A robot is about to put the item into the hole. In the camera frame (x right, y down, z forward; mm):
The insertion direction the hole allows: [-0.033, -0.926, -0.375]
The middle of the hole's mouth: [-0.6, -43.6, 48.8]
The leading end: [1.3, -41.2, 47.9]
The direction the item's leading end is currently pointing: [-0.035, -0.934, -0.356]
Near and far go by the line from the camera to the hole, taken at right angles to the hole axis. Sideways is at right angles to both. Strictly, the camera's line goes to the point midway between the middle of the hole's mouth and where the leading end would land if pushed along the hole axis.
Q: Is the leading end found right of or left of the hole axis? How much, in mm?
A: 2 mm right
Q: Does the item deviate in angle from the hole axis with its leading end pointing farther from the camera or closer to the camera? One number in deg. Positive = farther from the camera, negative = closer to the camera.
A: 1
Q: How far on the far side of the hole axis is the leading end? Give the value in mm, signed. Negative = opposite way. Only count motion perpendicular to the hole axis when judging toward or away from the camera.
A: -2
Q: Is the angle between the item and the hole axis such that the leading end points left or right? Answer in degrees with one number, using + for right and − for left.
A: 0
